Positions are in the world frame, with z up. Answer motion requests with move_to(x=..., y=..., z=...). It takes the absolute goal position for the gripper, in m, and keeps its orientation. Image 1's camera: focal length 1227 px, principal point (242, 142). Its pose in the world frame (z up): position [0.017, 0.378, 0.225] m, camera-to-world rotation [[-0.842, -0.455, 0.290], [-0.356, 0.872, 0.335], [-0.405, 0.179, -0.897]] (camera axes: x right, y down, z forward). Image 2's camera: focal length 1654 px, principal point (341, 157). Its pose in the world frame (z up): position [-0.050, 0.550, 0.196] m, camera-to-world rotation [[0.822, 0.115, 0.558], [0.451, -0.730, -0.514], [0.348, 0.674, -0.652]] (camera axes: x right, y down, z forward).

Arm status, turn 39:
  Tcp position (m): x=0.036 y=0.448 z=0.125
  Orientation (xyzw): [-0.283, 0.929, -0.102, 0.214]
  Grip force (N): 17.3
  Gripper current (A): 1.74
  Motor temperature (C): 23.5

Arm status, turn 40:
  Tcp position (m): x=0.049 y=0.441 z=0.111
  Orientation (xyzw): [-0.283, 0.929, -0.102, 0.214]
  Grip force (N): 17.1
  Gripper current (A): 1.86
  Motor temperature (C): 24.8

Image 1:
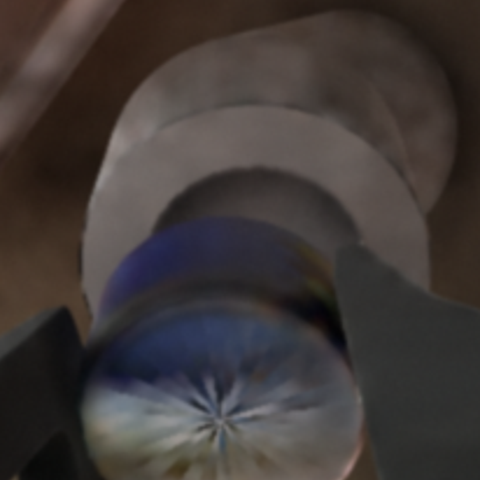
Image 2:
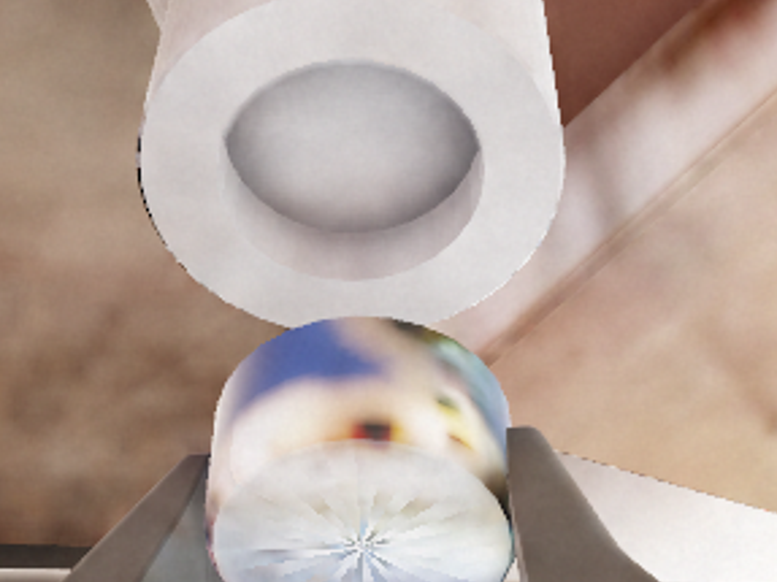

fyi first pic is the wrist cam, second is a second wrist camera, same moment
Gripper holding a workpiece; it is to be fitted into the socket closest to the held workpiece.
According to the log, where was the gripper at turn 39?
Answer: x=0.036 y=0.448 z=0.125
